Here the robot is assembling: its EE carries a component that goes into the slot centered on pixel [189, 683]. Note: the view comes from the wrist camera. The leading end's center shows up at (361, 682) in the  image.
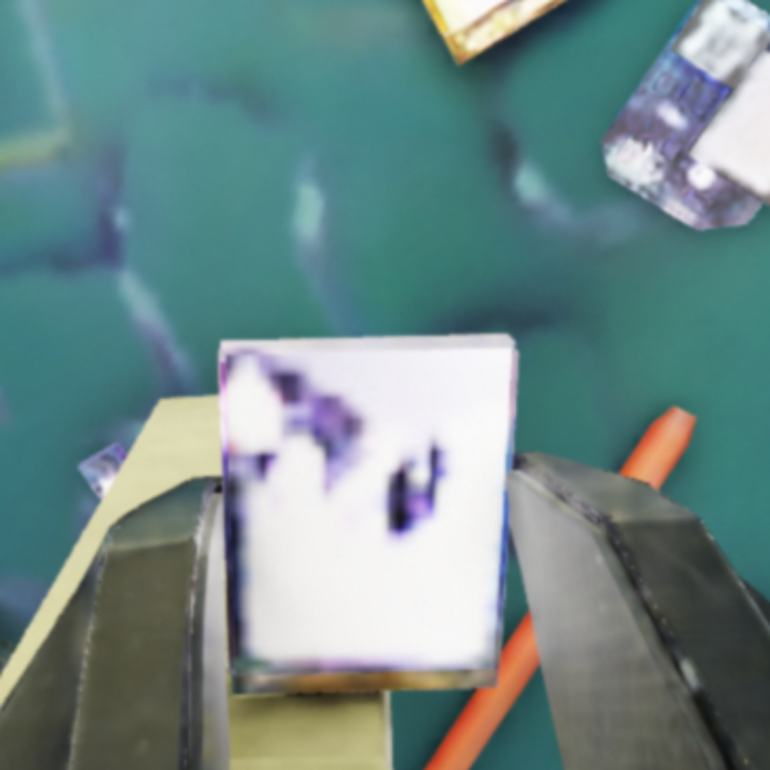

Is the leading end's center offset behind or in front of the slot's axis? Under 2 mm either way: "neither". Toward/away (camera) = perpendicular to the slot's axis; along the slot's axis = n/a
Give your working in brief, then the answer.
Leading end at (361, 682), slot at (189, 683)
Gap along the axis ≈ 1.7 mm
Pushed straight in, it lands at (362, 696)
Its miss has a component of 30.0 px toward the viewer
Scale that way ≈ 5.17 px/mm
Offset = 30.0 / 5.17 = 5.8 mm
Answer: in front
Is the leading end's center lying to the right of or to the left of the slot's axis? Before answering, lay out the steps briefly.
Leading end at (361, 682), slot at (189, 683)
Gap along the axis ≈ 1.7 mm
Pushed straight in, it lands at (362, 696)
Its miss has a component of 170.9 px to the right
Scale that way ≈ 9.39 px/mm
Offset = 170.9 / 9.39 = 18.2 mm
Answer: right
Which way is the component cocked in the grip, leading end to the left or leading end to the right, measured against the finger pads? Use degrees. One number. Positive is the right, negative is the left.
-1
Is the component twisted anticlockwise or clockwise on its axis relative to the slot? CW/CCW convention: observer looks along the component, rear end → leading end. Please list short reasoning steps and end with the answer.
Across its leading end, its midline runs from (230, 685) to (493, 678)
Matched to the slot, that would run from (231, 677) to (496, 687)
So it's rolled about 7° anticlockwise
Answer: anticlockwise
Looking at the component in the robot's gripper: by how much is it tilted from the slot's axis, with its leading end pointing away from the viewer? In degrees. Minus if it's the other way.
-1
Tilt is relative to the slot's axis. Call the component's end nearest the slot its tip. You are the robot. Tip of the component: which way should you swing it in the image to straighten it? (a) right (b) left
a
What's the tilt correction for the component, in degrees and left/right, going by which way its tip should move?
4° right
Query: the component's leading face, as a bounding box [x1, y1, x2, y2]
[230, 667, 498, 697]
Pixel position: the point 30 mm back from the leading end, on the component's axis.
(365, 404)
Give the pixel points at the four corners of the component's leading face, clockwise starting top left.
(230, 674), (488, 667), (498, 690), (230, 697)
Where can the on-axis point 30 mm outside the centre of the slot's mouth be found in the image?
(155, 424)
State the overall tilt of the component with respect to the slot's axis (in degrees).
4°
